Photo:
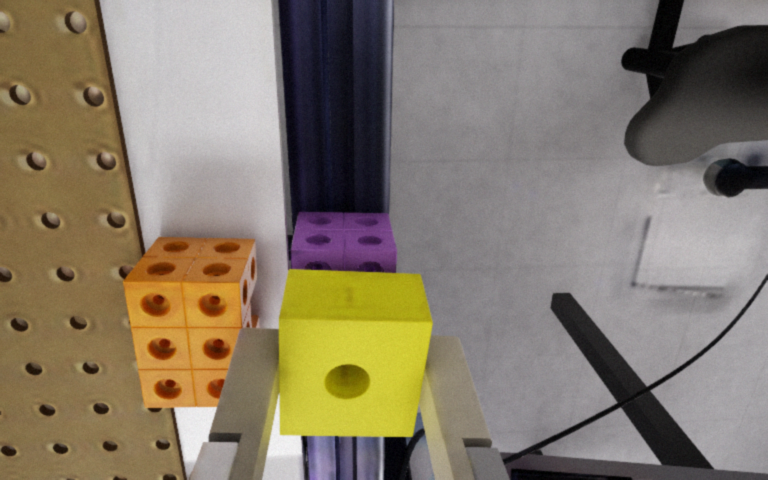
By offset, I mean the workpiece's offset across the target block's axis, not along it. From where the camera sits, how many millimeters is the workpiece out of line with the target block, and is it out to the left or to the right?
3 mm, to the right
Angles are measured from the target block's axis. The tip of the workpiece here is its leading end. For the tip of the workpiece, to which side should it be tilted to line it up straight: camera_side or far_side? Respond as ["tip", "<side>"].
["tip", "far_side"]
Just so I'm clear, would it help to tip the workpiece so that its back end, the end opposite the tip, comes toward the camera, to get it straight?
Yes
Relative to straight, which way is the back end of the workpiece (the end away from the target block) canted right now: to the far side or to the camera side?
Far side
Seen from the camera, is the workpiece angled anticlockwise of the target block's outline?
No
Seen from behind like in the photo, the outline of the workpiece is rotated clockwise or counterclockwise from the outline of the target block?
clockwise
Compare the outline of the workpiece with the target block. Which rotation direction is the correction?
Counterclockwise
